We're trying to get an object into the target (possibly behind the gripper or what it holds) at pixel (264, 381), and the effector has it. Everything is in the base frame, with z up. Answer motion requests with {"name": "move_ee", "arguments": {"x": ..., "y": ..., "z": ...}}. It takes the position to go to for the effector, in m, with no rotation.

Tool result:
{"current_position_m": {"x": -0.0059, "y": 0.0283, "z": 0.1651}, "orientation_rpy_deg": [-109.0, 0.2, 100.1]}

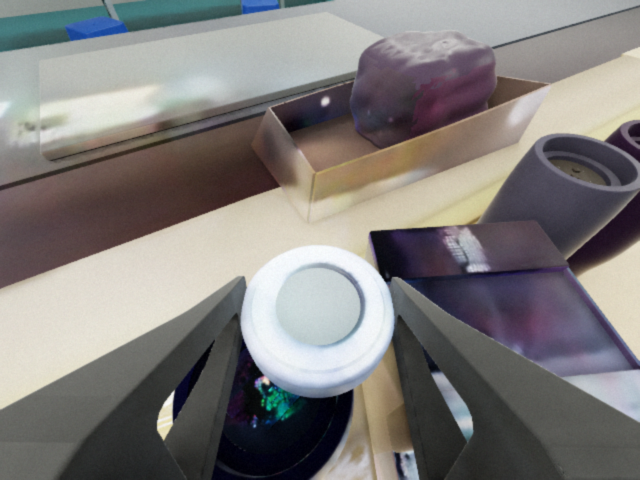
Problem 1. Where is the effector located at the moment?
{"x": -0.0059, "y": 0.0283, "z": 0.1651}

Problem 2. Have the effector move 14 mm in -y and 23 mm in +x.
{"name": "move_ee", "arguments": {"x": 0.0171, "y": 0.0143, "z": 0.1651}}
